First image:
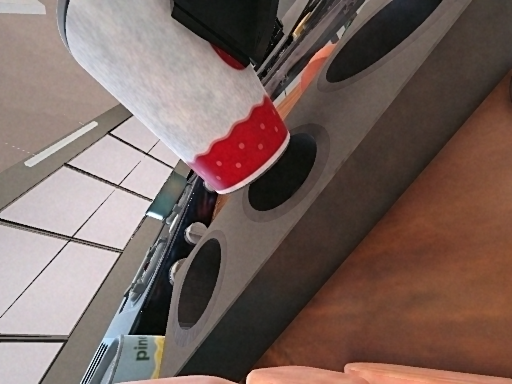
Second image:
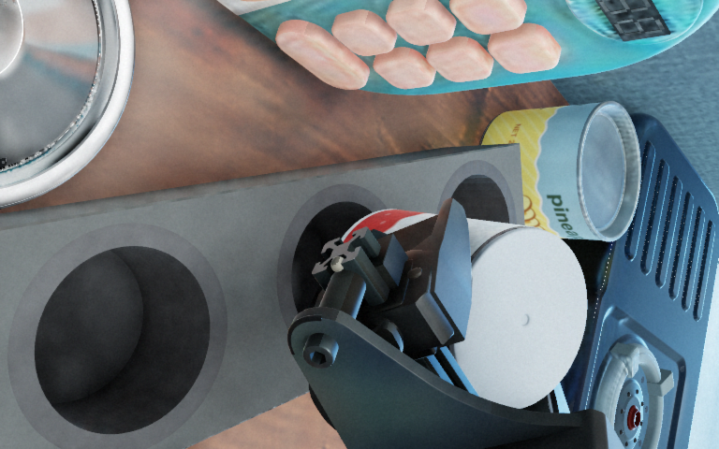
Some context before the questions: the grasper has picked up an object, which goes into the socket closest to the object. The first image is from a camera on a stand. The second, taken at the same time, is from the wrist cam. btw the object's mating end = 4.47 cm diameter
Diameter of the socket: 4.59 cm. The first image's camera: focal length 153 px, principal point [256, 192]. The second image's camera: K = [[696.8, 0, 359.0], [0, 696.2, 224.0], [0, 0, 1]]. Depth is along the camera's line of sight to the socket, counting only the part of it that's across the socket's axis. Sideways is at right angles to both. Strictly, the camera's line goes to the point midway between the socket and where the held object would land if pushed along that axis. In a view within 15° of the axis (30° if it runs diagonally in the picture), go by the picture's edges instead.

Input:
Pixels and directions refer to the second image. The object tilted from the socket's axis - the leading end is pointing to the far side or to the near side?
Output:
Far side
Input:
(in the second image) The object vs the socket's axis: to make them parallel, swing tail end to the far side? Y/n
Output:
Yes
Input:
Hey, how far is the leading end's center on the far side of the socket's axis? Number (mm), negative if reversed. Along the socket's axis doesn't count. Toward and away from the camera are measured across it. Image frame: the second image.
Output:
4.5
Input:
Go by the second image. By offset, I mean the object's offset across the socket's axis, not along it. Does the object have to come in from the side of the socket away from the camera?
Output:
Yes
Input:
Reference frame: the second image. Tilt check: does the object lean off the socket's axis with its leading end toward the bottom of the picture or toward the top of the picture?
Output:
Up
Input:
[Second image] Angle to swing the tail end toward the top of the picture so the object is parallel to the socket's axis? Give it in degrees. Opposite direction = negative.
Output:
6
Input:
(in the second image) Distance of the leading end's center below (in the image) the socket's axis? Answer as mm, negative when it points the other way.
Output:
0.5
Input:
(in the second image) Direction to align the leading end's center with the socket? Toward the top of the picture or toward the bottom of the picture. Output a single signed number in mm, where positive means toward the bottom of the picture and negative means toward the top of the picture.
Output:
-0.5
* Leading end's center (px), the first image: [250, 161]
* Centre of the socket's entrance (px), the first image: [276, 170]
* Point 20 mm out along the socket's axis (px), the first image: [246, 147]
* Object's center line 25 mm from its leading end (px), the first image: [214, 116]
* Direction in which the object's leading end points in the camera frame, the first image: [0.59, 0.67, 0.46]
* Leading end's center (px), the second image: [386, 278]
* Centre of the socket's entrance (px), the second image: [345, 272]
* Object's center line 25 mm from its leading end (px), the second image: [435, 293]
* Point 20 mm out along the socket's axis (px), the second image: [392, 277]
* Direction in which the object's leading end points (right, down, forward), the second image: [-0.53, -0.10, 0.85]
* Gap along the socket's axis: 13.5 mm
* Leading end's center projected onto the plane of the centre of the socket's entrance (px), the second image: [355, 275]
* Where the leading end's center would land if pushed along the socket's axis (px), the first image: [270, 176]
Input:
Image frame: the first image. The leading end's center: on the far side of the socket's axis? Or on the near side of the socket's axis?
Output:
Far side
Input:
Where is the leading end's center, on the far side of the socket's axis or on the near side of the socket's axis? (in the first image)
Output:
Far side
